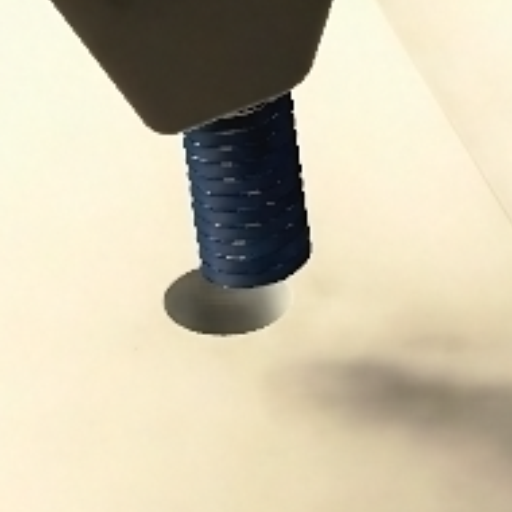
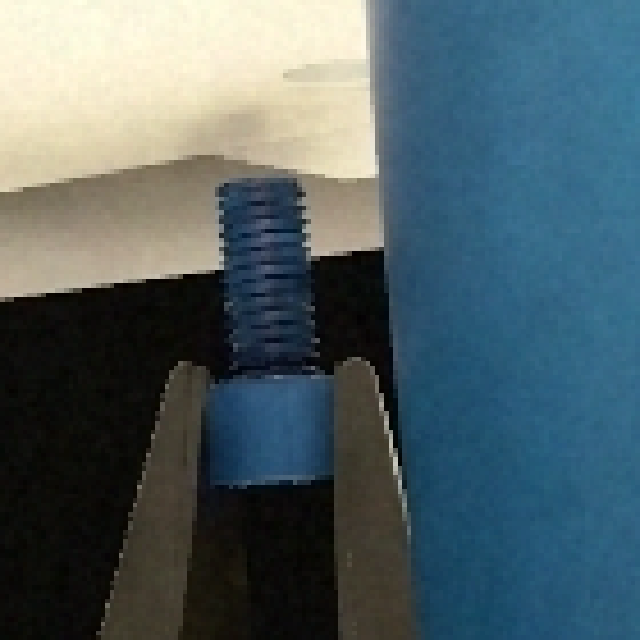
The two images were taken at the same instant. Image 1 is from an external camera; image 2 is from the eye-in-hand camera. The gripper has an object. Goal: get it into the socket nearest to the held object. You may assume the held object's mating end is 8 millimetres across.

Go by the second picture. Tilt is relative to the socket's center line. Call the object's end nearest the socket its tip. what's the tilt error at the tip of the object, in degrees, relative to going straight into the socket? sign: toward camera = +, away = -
-4°
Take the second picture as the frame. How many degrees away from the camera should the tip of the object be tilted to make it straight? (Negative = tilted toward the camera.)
-4°
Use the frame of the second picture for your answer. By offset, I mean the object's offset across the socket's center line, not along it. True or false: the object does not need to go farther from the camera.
True
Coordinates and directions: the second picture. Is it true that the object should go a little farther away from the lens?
No
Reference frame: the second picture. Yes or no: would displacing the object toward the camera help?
Yes
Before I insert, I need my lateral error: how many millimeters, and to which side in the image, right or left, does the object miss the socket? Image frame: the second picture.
7 mm, left
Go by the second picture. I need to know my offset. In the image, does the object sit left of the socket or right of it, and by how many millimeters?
Left of it, 7 mm
